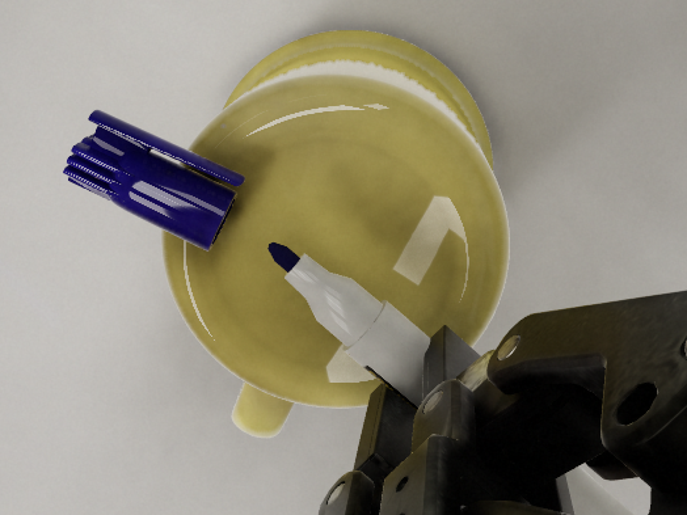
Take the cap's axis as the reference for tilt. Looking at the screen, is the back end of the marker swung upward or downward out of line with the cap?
downward
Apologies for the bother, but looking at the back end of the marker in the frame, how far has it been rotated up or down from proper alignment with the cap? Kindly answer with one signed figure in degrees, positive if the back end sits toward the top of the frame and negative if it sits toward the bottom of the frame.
-15°
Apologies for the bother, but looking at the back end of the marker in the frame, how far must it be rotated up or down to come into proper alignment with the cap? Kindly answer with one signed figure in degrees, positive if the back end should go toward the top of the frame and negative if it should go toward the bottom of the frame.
+15°
